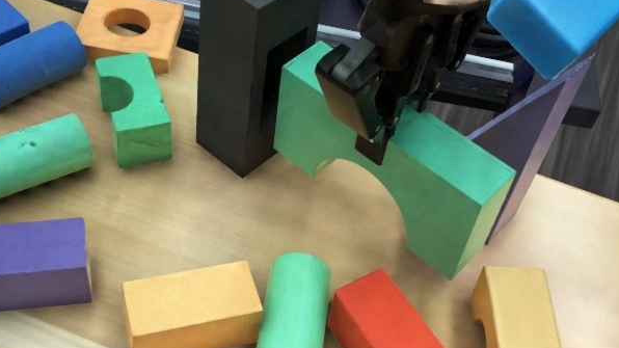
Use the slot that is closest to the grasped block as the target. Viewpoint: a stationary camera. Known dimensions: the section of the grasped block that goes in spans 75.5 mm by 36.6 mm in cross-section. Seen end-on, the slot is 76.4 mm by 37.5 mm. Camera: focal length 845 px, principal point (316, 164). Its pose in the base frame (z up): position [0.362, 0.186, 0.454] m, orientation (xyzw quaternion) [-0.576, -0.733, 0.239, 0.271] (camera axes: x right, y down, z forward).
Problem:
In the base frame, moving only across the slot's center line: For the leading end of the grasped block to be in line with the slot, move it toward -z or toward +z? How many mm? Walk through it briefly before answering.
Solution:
Move toward the bottom of the picture ≈ -1.6 mm, along [0.66, -0.38, -0.65]
Move away from the viewer ≈ -2.0 mm, along [-0.56, 0.33, -0.76]
z: -1.6 × -0.65 + -2.0 × -0.76 = 2.6 mm
So: +z, 2.6 mm

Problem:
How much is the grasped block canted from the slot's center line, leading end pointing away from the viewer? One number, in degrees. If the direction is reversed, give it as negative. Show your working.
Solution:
If it were straight, the grasped block would be seen about 64° from end-on
It's seen about 64° from end-on
Its rear end leans 64 - 64 = 0°
So: 0

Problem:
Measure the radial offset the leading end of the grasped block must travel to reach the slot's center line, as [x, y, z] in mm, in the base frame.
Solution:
[0.1, 0.0, 2.6]

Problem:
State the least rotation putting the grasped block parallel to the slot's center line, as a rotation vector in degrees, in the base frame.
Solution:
[0, 0, 0]

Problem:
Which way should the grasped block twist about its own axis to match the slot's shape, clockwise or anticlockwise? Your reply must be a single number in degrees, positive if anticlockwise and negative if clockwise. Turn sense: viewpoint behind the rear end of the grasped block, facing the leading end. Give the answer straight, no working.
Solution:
-1

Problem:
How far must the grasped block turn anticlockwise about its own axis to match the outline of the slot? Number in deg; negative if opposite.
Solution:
-1

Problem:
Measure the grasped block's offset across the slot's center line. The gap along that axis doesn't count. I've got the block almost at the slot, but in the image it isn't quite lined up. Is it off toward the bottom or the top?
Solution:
bottom

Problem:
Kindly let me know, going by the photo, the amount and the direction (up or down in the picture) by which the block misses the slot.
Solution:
Down, 1.6 mm

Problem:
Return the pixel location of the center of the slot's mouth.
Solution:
(282, 83)

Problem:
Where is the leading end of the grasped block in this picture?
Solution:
(295, 95)

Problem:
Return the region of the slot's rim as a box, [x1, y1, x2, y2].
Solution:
[258, 26, 307, 136]

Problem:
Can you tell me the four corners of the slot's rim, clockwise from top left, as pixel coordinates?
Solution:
(267, 51), (307, 26), (295, 111), (258, 136)

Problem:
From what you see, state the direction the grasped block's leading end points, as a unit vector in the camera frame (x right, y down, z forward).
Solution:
[-0.74, -0.55, 0.38]

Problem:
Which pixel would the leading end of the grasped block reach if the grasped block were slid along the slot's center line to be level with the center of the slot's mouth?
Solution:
(282, 86)

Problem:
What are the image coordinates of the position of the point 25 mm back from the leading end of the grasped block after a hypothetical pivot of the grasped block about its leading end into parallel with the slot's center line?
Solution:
(323, 115)

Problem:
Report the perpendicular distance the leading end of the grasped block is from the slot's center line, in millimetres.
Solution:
2.6 mm
